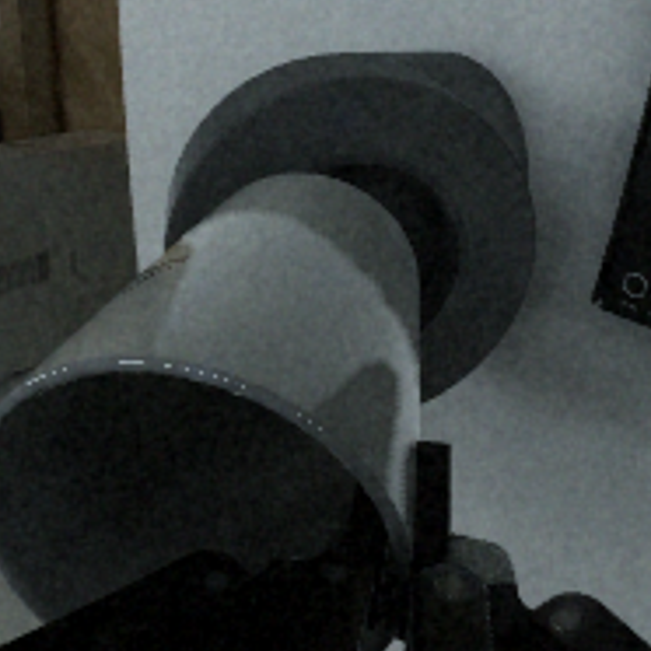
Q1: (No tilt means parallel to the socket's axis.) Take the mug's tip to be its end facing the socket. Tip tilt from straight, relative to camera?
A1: 7.9° away from the camera.

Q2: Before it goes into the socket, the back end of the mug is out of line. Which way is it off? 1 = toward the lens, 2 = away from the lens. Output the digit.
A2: 1

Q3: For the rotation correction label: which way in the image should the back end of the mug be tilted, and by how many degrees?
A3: Right, 16.3°

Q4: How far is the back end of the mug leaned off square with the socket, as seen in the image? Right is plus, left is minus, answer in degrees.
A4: -16.3°

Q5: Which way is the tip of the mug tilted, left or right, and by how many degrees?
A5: Right, 16.3 degrees

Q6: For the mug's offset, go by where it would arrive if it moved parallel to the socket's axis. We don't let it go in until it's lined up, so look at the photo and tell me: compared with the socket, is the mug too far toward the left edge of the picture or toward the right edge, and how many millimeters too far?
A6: Toward the left edge, 17 mm

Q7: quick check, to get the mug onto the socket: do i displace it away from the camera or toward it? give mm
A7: away from the camera, 14 mm
